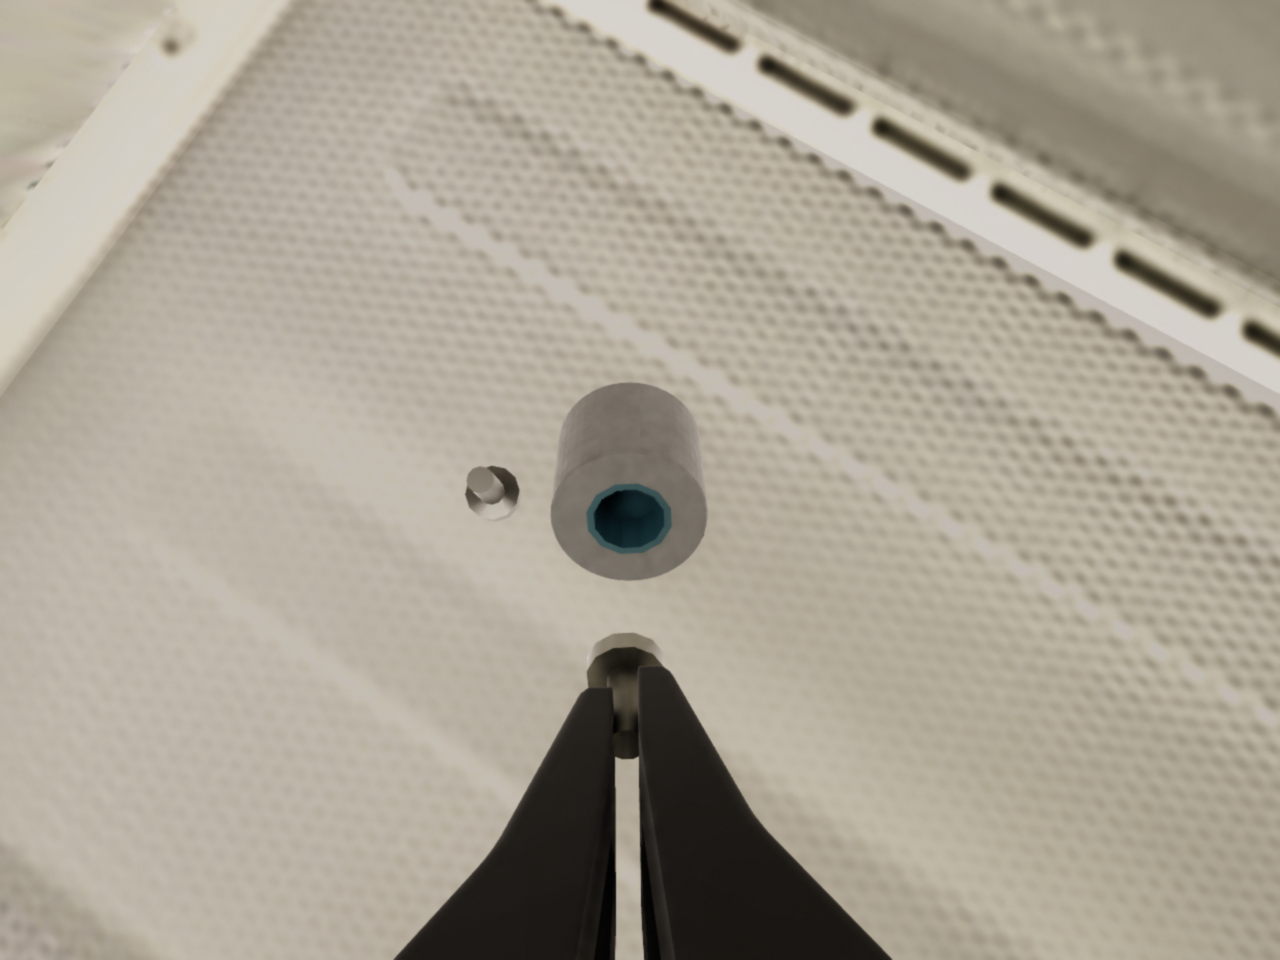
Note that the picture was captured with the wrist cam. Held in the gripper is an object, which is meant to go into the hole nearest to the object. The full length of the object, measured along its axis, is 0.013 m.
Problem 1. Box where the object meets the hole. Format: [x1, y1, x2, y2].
[380, 380, 860, 860]
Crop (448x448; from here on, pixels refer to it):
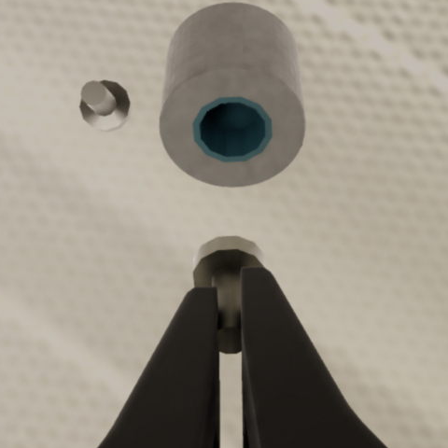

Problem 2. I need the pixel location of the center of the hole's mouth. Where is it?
(232, 130)

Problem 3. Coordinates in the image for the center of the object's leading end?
(229, 263)

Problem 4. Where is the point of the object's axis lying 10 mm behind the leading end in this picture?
(230, 321)

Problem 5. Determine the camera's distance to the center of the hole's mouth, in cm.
15.1 cm

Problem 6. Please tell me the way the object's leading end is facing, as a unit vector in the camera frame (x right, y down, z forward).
[-0.02, -0.52, 0.85]

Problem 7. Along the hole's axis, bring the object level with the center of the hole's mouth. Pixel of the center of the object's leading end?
(230, 117)

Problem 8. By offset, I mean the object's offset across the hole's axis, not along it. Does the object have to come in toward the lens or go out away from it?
out

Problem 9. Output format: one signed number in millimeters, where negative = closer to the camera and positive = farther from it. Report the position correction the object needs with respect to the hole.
2.4
